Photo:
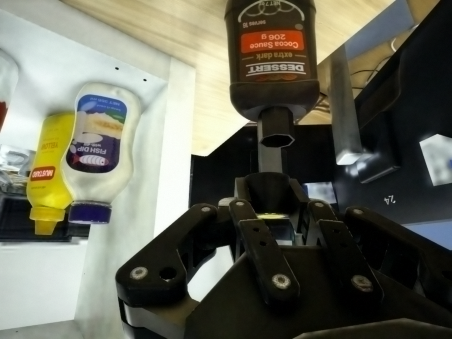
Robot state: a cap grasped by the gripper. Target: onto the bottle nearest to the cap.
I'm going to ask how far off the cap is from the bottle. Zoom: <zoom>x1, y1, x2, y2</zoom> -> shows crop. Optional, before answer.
<zoom>200, 90, 330, 220</zoom>
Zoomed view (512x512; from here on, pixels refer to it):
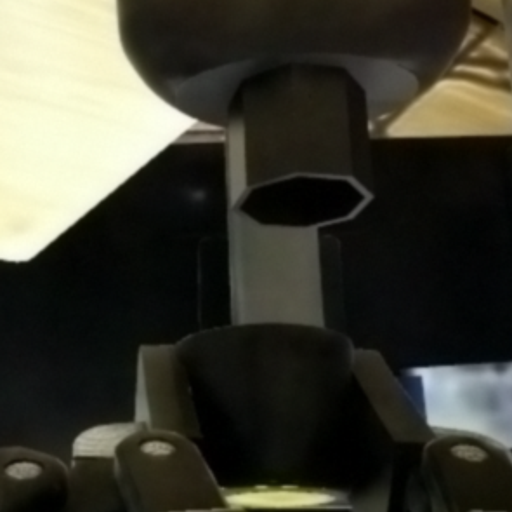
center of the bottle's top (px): (301, 203)
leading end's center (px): (261, 349)
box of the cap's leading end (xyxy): [172, 322, 352, 371]
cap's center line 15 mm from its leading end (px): (264, 432)
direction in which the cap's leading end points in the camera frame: [0.01, -0.95, 0.31]
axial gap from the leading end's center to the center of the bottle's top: 28.7 mm
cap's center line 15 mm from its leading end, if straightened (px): (264, 432)
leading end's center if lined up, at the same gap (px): (310, 350)
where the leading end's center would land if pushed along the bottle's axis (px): (255, 202)
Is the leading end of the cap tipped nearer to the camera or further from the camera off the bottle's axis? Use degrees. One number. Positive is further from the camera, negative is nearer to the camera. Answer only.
0
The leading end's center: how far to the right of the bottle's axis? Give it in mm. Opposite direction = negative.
-8.6
